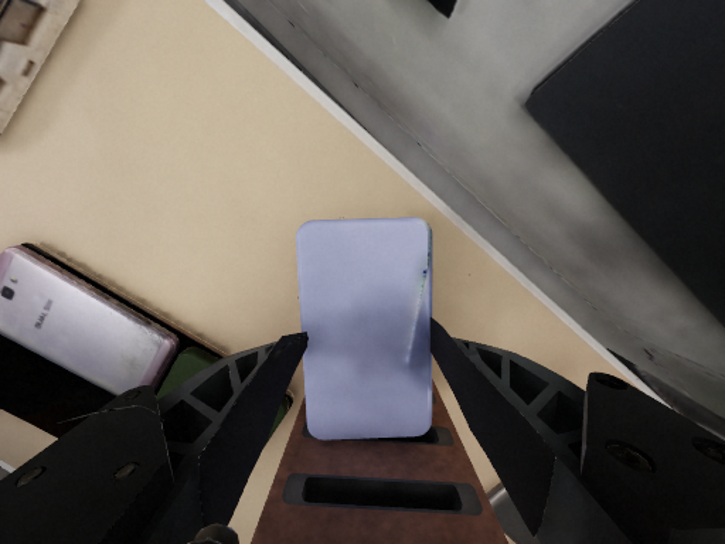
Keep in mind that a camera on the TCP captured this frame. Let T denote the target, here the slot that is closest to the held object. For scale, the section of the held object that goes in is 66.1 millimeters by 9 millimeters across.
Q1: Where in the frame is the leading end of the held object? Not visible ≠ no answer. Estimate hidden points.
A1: (369, 434)

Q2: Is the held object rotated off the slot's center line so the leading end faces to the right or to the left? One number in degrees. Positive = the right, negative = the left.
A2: 5

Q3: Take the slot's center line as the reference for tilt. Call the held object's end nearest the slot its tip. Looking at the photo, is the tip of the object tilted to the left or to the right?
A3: To the right.

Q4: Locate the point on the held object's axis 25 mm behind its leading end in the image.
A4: (368, 390)

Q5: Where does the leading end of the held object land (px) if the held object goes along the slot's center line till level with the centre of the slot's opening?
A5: (369, 437)

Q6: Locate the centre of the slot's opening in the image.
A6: (377, 432)

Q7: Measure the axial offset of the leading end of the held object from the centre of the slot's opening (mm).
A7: 2.3 mm

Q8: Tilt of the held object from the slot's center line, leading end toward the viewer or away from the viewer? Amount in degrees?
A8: toward, 2 deg

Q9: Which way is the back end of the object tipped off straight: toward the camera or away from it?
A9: The back end is tipped away from the camera.

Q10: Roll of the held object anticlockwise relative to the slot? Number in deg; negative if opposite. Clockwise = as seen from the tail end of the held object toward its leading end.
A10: 1

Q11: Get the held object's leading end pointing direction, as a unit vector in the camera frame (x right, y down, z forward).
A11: [0.03, 0.99, 0.11]

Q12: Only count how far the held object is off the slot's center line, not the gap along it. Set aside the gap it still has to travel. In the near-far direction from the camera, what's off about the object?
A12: It's too near the camera.

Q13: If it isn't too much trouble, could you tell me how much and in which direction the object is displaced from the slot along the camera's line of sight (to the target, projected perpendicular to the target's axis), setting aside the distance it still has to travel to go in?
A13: 4.5 mm toward the camera
